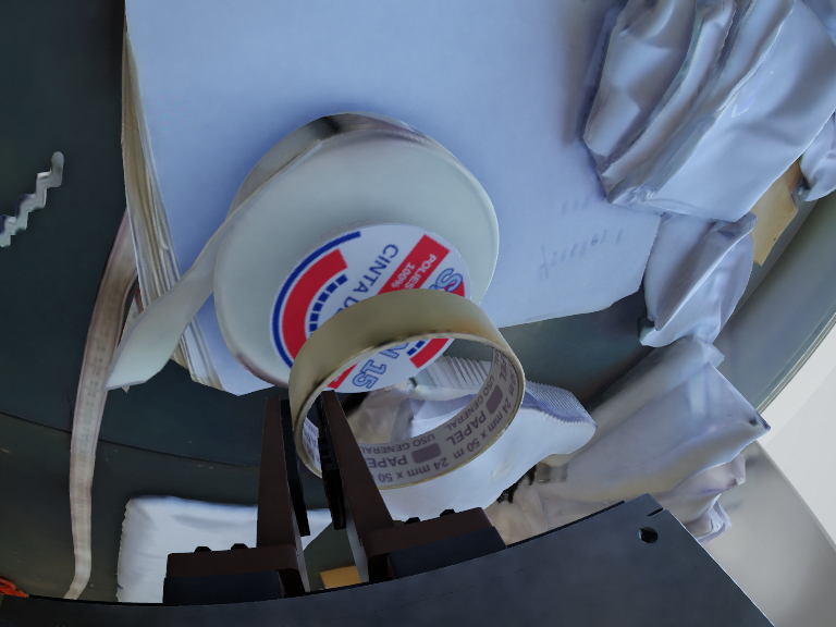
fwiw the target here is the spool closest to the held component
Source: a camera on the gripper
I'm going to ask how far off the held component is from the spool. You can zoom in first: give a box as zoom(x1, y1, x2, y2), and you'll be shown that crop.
zoom(160, 130, 570, 540)
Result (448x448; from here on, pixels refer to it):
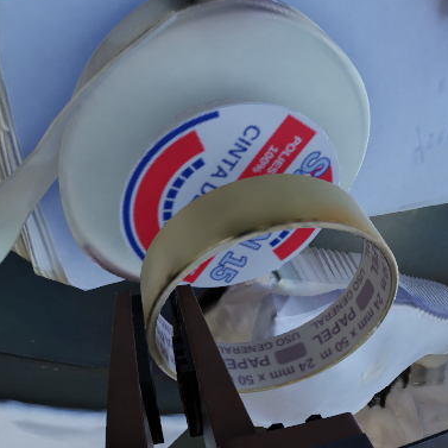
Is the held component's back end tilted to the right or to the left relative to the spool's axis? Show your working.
Leading end at (260, 274)
20 mm back along its center line: (277, 319)
If it were straight, that would be at (281, 320)
The difference has a component of 3.3 px to the left
At about 3.26 px/mm, that's 3.3 / 3.26 = 1.0 mm
Its back end leans asin(1.0 / 20) = 3° that way, so its leading end points to the right
Answer: left
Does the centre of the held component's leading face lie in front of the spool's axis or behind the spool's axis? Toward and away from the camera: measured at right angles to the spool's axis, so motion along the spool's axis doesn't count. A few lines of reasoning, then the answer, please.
Leading end at (260, 274), spool at (236, 209)
Gap along the axis ≈ 20.5 mm
Pushed straight on, it lands at (242, 233)
Its miss has a component of 24.6 px away from the viewer
Scale that way ≈ 1.99 px/mm
Offset = 24.6 / 1.99 = 12.4 mm
Answer: behind
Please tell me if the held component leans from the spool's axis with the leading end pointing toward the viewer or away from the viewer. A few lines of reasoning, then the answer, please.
Leading end at (260, 274)
20 mm back along its center line: (277, 319)
If it were straight, that would be at (281, 320)
The difference has a component of 2.7 px toward the viewer
At about 1.71 px/mm, that's 2.7 / 1.71 = 1.6 mm
Its back end leans asin(1.6 / 20) = 5° that way, so its leading end points away from the viewer
Answer: away
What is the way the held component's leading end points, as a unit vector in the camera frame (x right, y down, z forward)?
[-0.29, -0.58, 0.76]
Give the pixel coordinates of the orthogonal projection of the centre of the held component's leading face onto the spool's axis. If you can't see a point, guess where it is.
(254, 250)
